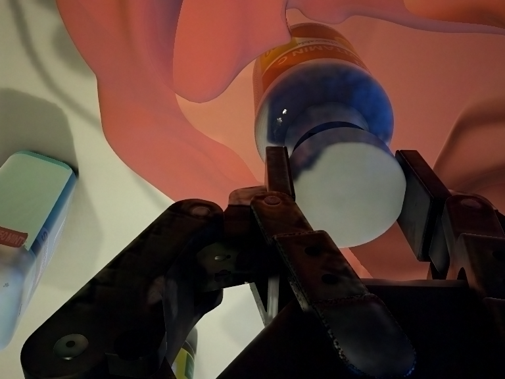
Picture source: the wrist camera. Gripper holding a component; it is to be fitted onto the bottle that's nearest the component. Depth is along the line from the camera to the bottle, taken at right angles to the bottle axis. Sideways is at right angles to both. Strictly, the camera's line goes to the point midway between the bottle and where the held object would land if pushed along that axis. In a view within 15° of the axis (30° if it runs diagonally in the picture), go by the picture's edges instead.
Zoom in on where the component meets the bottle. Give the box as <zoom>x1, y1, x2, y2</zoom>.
<zoom>250, 110, 410, 270</zoom>
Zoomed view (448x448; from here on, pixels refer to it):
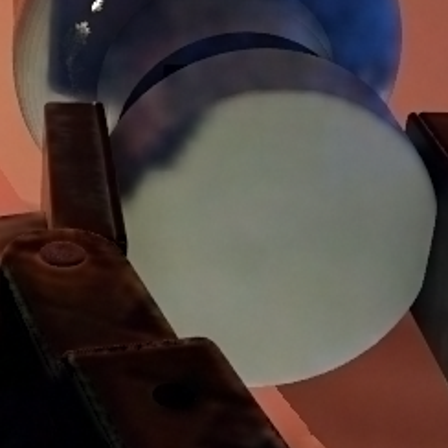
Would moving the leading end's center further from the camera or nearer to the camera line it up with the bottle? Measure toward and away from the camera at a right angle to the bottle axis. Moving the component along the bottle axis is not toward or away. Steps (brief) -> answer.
Leading end at (250, 199), bottle at (234, 142)
Gap along the axis ≈ 11.0 mm
Pushed straight on, it lands at (235, 155)
Its miss has a component of 12.7 px further from the camera
Scale that way ≈ 6.63 px/mm
Offset = 12.7 / 6.63 = 1.9 mm
Answer: Nearer
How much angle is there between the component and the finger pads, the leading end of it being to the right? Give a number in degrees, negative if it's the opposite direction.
0
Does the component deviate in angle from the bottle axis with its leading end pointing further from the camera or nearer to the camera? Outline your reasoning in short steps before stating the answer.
Leading end at (250, 199)
10 mm back along its center line: (264, 238)
If it were straight, that would be at (265, 244)
The difference has a component of 5.2 px nearer to the camera
At about 7.05 px/mm, that's 5.2 / 7.05 = 0.7 mm
Its tail end leans asin(0.7 / 10) = 4° that way, so its leading end points further from the camera
Answer: Further
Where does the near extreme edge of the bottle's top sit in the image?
(198, 39)
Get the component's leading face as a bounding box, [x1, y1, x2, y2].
[91, 48, 411, 334]
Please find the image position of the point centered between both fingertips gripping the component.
(244, 177)
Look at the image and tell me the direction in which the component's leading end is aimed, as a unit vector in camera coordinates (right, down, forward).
[-0.01, -0.47, 0.88]
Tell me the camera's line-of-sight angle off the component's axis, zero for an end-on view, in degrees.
29 degrees
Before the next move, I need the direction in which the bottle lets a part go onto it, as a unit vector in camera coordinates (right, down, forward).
[-0.02, -0.53, 0.85]
